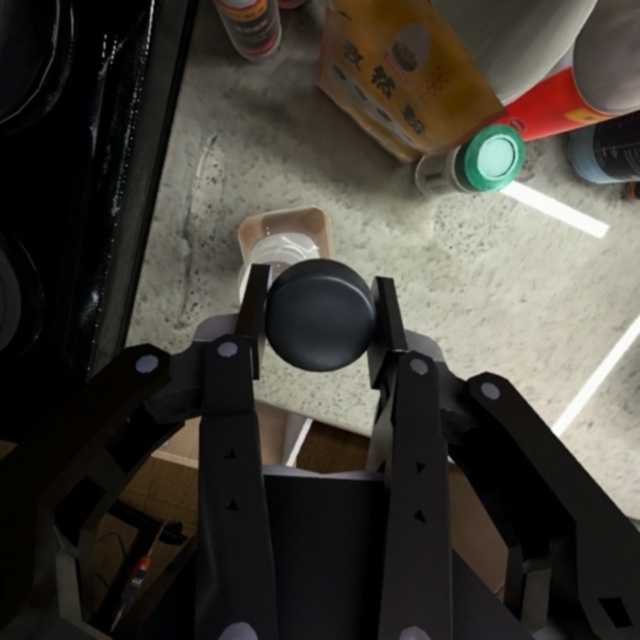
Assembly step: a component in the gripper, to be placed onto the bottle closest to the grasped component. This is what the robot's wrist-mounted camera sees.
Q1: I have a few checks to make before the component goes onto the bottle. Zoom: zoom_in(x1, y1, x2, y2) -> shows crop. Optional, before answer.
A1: zoom_in(190, 180, 460, 450)
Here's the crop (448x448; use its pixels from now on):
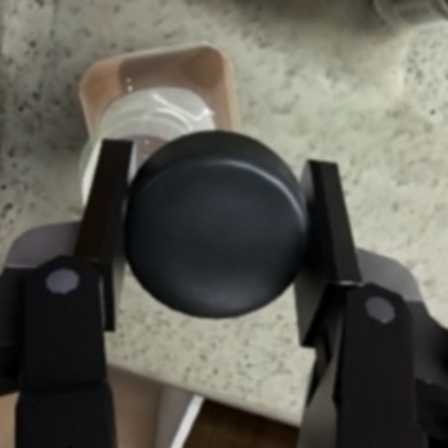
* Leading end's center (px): [214, 213]
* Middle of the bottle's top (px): [142, 195]
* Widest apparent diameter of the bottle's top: 124 px
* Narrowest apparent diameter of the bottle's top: 115 px
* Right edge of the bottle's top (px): [203, 203]
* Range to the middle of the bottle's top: 13.9 cm
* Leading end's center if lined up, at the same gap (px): [136, 213]
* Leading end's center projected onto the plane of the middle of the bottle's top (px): [212, 195]
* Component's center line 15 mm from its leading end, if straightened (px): [216, 236]
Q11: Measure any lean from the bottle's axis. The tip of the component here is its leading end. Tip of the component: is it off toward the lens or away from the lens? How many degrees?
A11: Toward the lens, 6°
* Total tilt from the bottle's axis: 6 degrees
